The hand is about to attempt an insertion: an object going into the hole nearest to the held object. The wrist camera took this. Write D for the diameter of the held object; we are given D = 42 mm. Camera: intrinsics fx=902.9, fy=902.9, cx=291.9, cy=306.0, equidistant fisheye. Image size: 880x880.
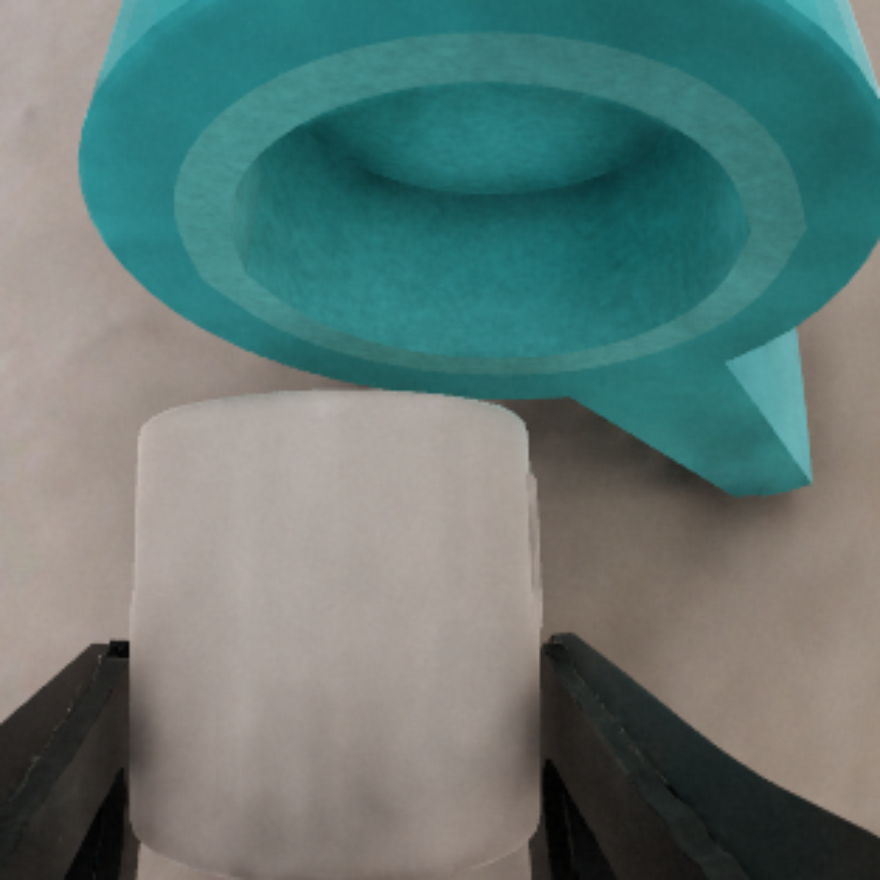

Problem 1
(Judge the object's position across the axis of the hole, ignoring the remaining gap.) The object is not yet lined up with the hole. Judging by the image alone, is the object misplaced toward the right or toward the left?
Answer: Toward the left
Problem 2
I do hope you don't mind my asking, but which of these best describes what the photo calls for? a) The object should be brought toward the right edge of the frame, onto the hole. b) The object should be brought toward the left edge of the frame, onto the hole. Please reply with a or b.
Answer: a
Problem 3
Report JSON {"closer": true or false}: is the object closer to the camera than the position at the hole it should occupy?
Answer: {"closer": false}
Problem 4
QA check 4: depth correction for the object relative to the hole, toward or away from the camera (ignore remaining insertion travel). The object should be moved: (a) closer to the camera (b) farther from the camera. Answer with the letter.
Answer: a
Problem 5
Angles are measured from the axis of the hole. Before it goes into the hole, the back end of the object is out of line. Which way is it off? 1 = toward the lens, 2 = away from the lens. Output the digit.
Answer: 2
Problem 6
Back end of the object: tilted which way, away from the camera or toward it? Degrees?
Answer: Away from the camera, 8°
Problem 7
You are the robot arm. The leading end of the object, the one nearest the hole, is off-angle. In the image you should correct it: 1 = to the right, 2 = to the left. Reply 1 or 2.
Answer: 1
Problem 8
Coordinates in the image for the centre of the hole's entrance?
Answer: [486, 253]
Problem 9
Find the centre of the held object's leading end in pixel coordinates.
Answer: [332, 432]
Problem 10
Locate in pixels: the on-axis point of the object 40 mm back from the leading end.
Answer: [335, 803]
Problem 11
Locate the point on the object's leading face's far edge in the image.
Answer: [338, 462]
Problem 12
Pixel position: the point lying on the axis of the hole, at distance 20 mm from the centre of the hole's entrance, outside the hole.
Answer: [480, 474]
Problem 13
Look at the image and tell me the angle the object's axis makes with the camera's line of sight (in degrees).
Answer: 79 degrees
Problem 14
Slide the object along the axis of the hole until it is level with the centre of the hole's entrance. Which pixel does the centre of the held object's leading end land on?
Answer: [341, 352]
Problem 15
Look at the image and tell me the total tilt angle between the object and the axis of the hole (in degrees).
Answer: 10 degrees
